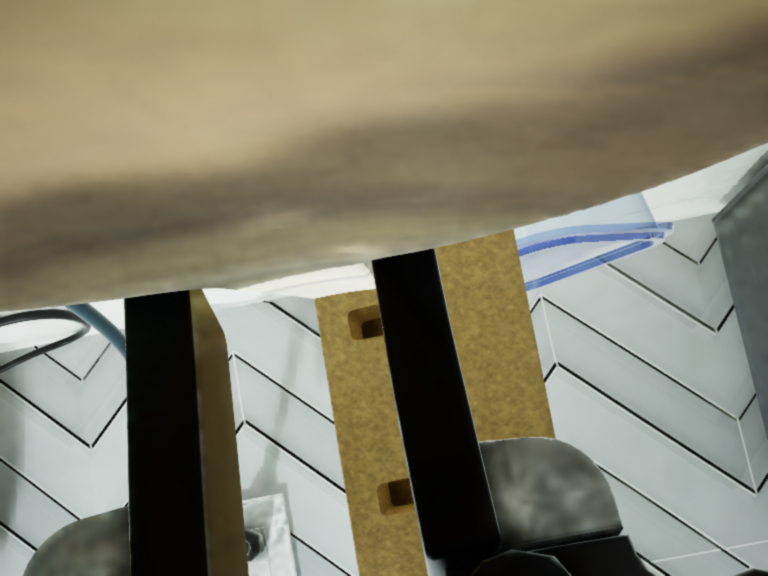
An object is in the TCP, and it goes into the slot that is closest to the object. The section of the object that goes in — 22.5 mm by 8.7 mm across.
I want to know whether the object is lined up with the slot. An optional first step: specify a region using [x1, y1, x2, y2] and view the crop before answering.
[200, 150, 460, 410]
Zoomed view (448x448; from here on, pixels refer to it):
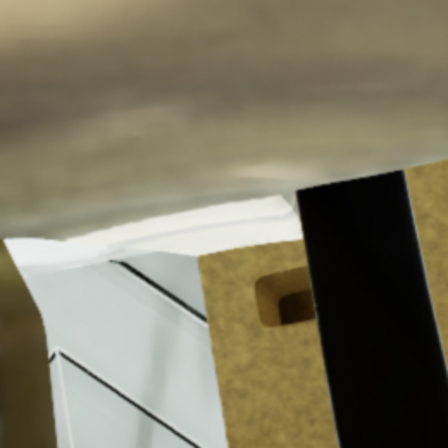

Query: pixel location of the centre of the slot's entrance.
(316, 291)

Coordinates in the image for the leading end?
(246, 225)

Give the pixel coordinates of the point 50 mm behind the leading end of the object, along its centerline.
(234, 214)

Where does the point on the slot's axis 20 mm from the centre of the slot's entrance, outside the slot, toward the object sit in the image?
(304, 280)

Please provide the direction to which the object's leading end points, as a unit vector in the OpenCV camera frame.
[-0.01, 0.03, 1.00]

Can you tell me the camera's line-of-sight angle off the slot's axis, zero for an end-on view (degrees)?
9 deg

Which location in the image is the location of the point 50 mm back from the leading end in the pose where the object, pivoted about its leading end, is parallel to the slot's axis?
(196, 177)

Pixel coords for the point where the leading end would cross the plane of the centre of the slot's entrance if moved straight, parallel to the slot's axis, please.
(268, 247)

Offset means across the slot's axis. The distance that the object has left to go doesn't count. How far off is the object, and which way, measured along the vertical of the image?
9.4 mm toward the top

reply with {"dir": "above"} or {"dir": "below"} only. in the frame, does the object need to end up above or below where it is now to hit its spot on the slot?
{"dir": "below"}

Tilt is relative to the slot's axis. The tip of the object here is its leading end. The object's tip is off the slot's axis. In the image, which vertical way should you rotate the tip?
Down

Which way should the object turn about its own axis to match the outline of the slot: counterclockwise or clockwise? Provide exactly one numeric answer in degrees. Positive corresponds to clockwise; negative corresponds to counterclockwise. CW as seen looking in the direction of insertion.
-1

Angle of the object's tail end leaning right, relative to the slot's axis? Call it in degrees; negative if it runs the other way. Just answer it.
7

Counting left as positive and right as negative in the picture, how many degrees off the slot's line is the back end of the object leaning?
-7°

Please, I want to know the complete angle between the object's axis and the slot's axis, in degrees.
10 deg
